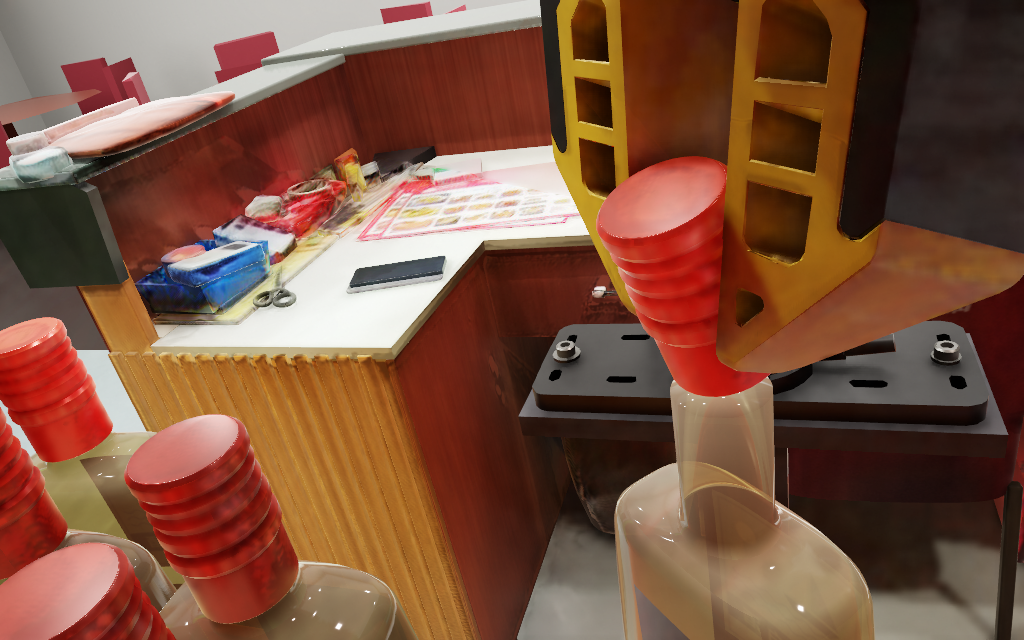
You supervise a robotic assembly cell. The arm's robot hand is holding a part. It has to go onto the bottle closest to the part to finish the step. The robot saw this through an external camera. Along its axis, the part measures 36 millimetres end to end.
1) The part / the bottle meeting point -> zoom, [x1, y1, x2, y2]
[510, 110, 920, 520]
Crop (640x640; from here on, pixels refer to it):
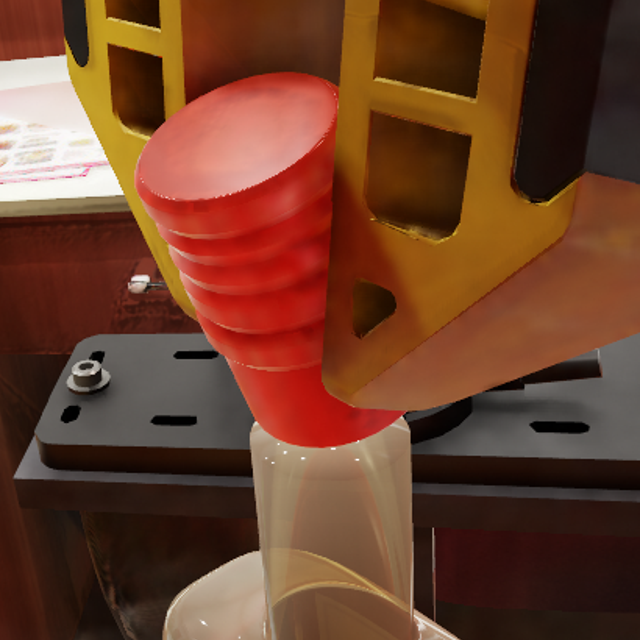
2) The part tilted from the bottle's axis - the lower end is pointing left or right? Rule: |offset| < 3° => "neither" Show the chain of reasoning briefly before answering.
Lower end at [337, 383]
30 mm back along its center line: [255, 184]
If it were straight, that would be at [323, 142]
The difference has a component of 69.6 px left
At about 9.93 px/mm, that's 69.6 / 9.93 = 7.0 mm
Its upper end leans asin(7.0 / 30) = 13° that way, so its lower end points right
So: right
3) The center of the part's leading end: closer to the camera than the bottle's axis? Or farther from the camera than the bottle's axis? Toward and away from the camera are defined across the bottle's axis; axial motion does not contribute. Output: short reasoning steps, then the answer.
Lower end at [337, 383], bottle at [328, 434]
Gap along the axis ≈ 6.3 mm
Pushed straight on, it lands at [339, 427]
Its miss has a component of 6.4 px farther from the camera
Scale that way ≈ 4.79 px/mm
Offset = 6.4 / 4.79 = 1.3 mm
So: farther
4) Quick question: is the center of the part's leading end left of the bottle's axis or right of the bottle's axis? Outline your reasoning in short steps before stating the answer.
Lower end at [337, 383], bottle at [328, 434]
Gap along the axis ≈ 6.3 mm
Pushed straight on, it lands at [339, 427]
Its miss has a component of 11.6 px right
Scale that way ≈ 8.71 px/mm
Offset = 11.6 / 8.71 = 1.3 mm
So: right
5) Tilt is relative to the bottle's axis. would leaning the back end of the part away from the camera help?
yes
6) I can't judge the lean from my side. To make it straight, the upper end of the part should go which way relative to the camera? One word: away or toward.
away
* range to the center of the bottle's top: 14.5 cm
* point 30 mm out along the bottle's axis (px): [314, 203]
